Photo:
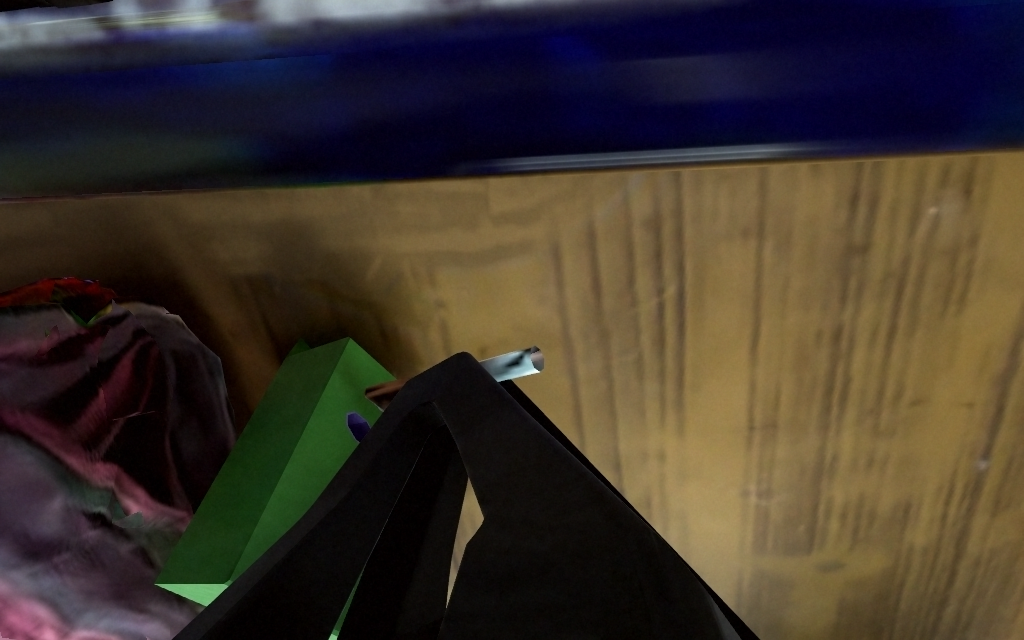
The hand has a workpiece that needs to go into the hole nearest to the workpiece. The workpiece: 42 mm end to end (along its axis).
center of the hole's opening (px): x=361, y=430
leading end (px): x=371, y=402
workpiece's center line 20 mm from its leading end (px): x=442, y=383
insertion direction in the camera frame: [-0.82, 0.24, 0.52]
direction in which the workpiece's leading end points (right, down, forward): [-0.83, 0.25, 0.50]
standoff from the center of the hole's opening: 1.7 mm
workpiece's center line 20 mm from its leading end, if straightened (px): x=442, y=385
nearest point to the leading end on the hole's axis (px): x=366, y=429
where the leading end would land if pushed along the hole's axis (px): x=365, y=403
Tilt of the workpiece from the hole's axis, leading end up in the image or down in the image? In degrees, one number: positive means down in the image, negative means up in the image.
1
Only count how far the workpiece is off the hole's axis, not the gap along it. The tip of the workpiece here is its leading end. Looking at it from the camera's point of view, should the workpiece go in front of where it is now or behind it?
front
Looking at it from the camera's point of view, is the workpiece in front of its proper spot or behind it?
behind
